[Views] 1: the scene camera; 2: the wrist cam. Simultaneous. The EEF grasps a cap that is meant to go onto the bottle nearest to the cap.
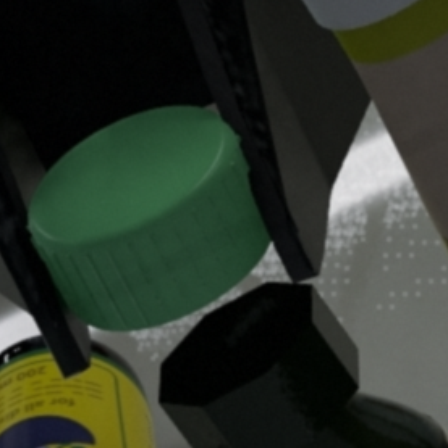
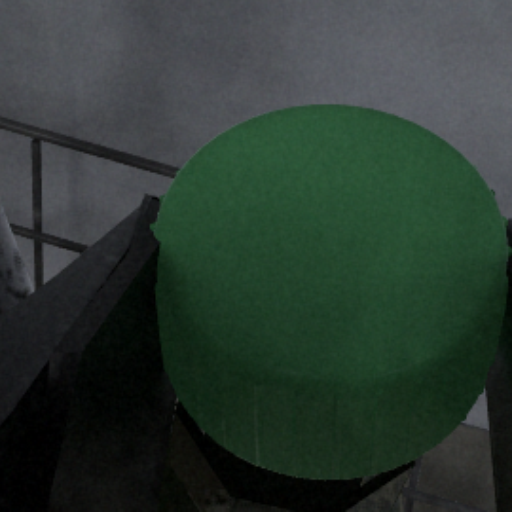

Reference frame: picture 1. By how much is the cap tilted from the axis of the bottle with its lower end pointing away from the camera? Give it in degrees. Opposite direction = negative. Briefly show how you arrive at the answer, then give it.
Lower end at [173, 258]
10 mm back along its center line: [148, 210]
If it were straight, that would be at [140, 211]
The difference has a component of 2.7 px towards the camera
At about 2.5 px/mm, that's 2.7 / 2.5 = 1.1 mm
Its upper end leans asin(1.1 / 10) = 6° that way, so its lower end points away from the camera
So: 6

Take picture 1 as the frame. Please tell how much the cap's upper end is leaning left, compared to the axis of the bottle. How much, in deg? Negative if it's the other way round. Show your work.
Lower end at [173, 258]
10 mm back along its center line: [148, 210]
If it were straight, that would be at [140, 211]
The difference has a component of 6.6 px right
At about 6.31 px/mm, that's 6.6 / 6.31 = 1.0 mm
Its upper end leans asin(1.0 / 10) = 6° that way, so its lower end points left
So: -6

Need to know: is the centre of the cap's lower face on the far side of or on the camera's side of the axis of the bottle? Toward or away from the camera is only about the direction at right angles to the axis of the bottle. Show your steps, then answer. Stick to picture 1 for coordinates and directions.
Picture 1: lower end at [173, 258], bottle at [233, 343]
Picture 2: lower end at [326, 326], bottle at [305, 391]
Let g be the gap along the axis, d the offset away from picture 1's camera, and s the offset to the right in picture 1
s ≈ 0.1 mm
In picture 1 it looks 16.6 mm out along the axis: 0.9 g + 0.44 d = 16.6
In picture 2 it looks 7.3 mm out along the axis: 0.45 g - 0.82 d - 0.36 s = 7.3
Solving: g = 18.0 mm, d = 0.9 mm
So: Far side
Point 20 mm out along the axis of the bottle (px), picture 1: [168, 251]
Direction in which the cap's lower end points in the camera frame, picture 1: [0.38, 0.76, 0.52]
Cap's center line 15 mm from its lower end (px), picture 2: [330, 243]
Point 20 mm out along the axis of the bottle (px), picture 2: [328, 311]
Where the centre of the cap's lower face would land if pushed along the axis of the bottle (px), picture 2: [305, 398]
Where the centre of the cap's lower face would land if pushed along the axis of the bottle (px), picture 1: [232, 341]

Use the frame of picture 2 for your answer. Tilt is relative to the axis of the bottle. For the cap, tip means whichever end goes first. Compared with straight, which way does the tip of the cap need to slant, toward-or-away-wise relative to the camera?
Away from the camera
